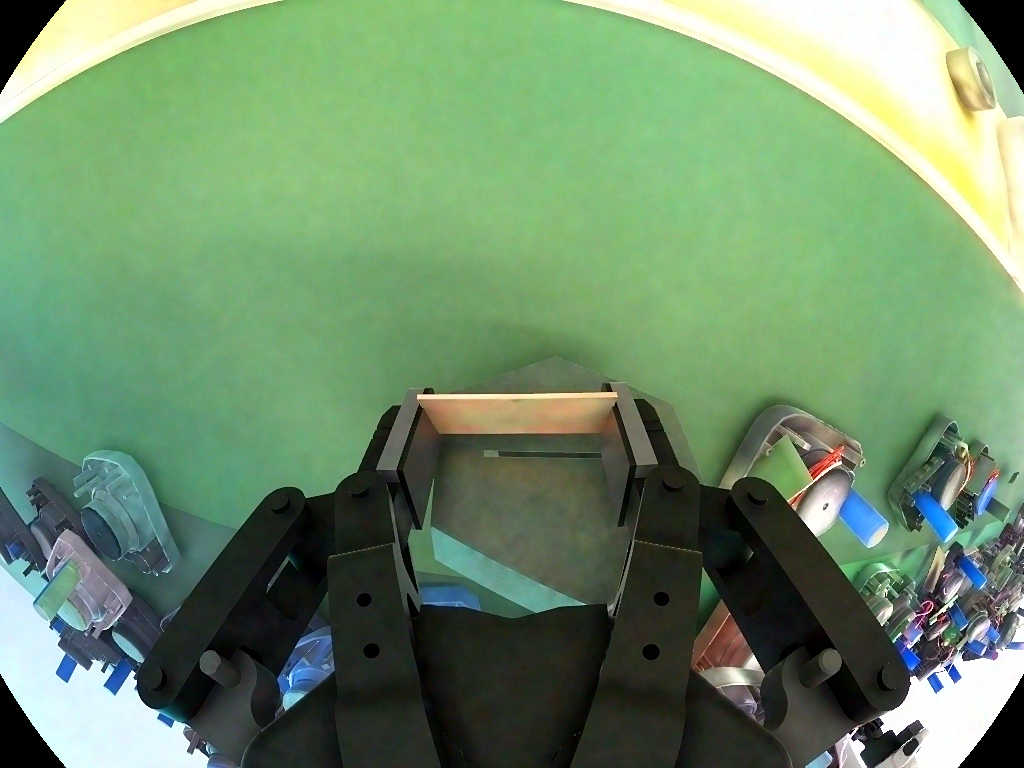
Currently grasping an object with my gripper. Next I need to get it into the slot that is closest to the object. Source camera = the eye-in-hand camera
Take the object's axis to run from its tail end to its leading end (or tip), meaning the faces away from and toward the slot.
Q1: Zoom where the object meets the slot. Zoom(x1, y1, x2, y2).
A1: zoom(310, 210, 810, 710)
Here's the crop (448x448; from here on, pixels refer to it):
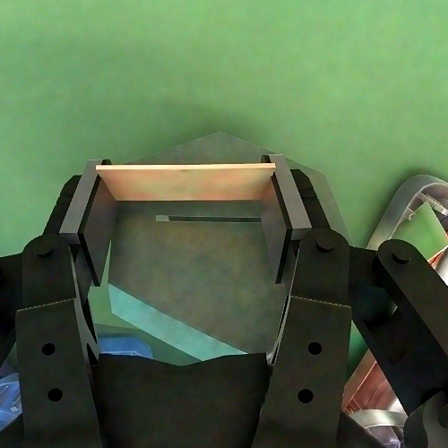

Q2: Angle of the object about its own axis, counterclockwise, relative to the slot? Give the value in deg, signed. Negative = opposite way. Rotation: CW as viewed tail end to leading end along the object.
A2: -4

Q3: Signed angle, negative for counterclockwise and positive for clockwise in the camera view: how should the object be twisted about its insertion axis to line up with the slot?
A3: -4°

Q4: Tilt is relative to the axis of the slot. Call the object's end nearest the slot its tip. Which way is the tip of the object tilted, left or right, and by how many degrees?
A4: Right, 5 degrees

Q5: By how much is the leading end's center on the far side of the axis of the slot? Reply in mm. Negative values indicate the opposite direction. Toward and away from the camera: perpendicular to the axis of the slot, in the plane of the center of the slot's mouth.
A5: -7.0

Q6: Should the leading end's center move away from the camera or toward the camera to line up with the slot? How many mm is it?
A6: Away, 7.0 mm

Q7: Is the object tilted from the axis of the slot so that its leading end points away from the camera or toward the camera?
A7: Away

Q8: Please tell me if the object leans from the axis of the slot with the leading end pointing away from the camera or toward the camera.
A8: Away
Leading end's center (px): [186, 199]
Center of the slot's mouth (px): [238, 219]
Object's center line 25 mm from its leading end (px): [181, 168]
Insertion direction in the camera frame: [-0.11, 0.73, 0.67]
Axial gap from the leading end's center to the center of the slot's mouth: 11.7 mm
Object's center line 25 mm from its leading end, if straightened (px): [196, 143]
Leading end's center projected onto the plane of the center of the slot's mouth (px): [183, 219]
